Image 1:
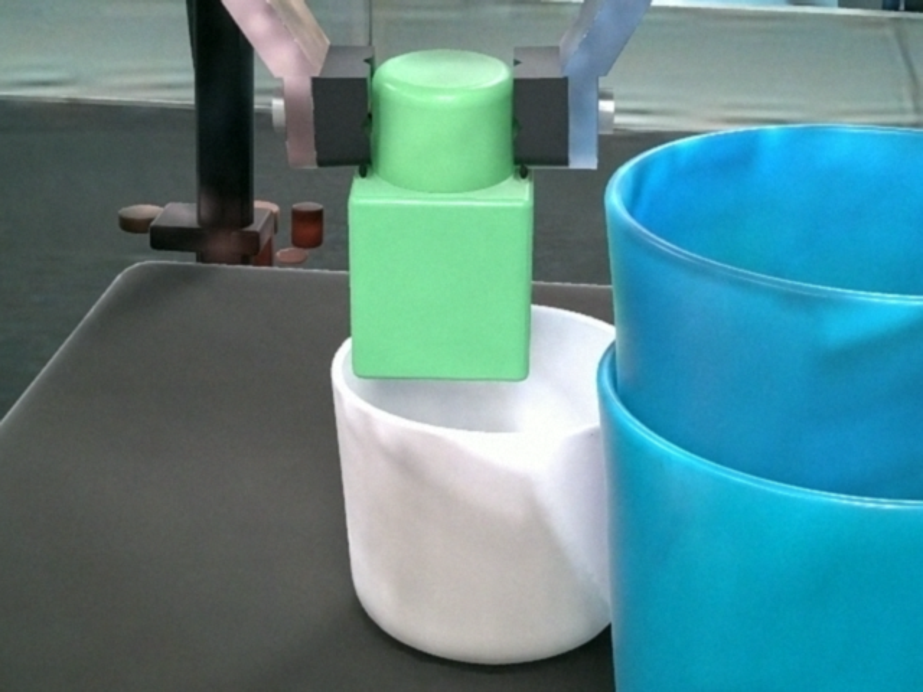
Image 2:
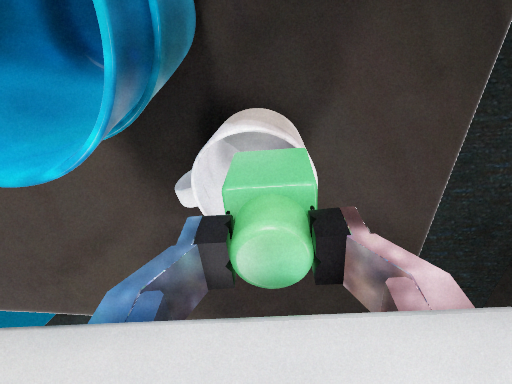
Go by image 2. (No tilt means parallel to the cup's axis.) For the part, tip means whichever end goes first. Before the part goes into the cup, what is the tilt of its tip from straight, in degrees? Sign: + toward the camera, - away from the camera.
-5°
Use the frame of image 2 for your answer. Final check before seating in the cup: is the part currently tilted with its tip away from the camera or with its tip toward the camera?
It is tilted with its tip 5° away from the camera.
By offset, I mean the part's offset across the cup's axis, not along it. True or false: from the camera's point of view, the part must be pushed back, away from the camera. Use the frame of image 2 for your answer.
True
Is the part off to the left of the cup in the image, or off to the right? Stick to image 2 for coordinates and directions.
It's off to the right.
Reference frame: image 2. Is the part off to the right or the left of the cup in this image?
The right
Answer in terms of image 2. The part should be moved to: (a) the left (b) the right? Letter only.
a
